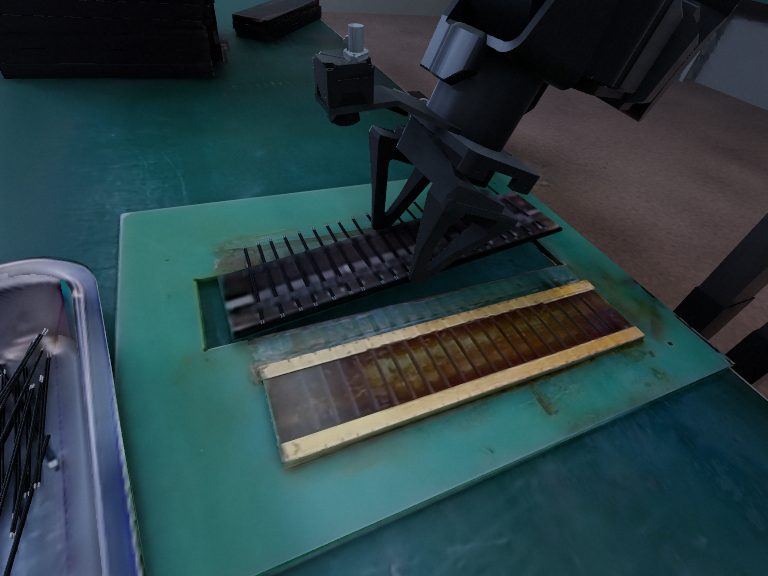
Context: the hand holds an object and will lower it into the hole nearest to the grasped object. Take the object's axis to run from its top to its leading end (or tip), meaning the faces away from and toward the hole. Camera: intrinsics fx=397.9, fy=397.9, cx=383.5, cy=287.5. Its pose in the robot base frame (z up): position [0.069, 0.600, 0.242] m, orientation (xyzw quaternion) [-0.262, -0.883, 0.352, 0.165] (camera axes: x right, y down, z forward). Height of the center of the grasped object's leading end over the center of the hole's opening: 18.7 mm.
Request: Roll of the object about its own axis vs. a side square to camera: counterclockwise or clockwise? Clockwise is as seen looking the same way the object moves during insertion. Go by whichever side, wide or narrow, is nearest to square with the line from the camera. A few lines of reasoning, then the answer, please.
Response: Across its leading end, its midline runs from [225, 308] to [536, 211]
Square to the camera, that would run from [231, 250] to [573, 257]
So it's rolled about 27° counterclockwise
So: Counterclockwise
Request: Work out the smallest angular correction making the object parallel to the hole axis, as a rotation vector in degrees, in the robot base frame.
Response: [-4, -6, 0]
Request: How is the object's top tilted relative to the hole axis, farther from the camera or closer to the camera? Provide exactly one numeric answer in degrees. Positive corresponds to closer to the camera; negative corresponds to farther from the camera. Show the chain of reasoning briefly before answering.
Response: If it were straight, the object would be seen about 51° from end-on
It's seen about 50° from end-on
Its top leans 51 - 50 = 1° closer to the camera, so its leading end points farther from the camera
So: 1
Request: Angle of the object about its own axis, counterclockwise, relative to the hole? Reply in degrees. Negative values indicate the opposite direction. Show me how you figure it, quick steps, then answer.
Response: Across its leading end, its midline runs from [225, 308] to [536, 211]
Matched to the hole, that would run from [224, 304] to [539, 213]
So it's rolled about 2° counterclockwise
So: 2
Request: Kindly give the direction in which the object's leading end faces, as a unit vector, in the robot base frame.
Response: [-0.10, 0.06, -0.99]
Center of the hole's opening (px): [396, 270]
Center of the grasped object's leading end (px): [400, 253]
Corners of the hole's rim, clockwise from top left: [195, 279], [516, 220], [562, 263], [205, 350]
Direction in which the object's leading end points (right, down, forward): [0.01, 0.71, 0.71]
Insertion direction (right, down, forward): [-0.11, 0.71, 0.70]
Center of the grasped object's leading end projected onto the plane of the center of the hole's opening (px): [397, 271]
